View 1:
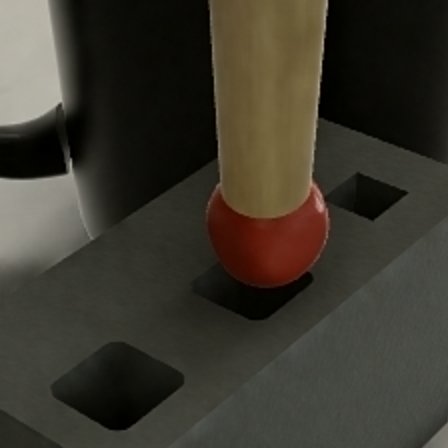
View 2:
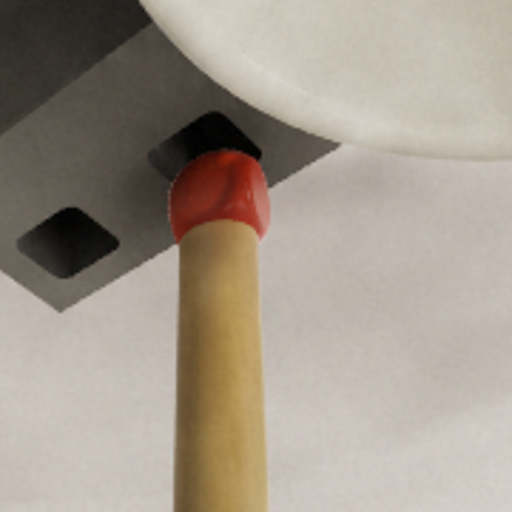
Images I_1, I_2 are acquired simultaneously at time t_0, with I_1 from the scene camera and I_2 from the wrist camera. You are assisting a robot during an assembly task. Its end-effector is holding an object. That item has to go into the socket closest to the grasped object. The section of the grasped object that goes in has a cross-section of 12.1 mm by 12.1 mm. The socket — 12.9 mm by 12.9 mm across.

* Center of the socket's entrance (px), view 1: [251, 282]
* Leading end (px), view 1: [266, 263]
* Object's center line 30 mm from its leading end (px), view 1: [269, 49]
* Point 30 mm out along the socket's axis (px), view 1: [250, 52]
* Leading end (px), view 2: [219, 167]
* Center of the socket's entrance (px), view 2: [204, 156]
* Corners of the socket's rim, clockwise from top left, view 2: [141, 156], [216, 106], [267, 156], [193, 202]
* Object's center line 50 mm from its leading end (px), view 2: [221, 493]
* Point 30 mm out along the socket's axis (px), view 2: [213, 327]
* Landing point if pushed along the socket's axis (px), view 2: [218, 154]
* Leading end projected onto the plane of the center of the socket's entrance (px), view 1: [266, 279]

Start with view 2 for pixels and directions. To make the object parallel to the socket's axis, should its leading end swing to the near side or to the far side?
Far side

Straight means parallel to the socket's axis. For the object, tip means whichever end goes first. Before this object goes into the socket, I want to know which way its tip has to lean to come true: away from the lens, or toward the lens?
Away from the lens

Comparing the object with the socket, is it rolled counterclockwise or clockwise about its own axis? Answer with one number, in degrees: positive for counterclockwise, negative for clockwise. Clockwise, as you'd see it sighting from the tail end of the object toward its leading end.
-14.5

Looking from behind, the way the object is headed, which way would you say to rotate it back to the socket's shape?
Counterclockwise.

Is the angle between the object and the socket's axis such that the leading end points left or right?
Right

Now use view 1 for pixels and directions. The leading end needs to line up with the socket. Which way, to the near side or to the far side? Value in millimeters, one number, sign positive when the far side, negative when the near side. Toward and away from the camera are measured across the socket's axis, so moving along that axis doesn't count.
-1
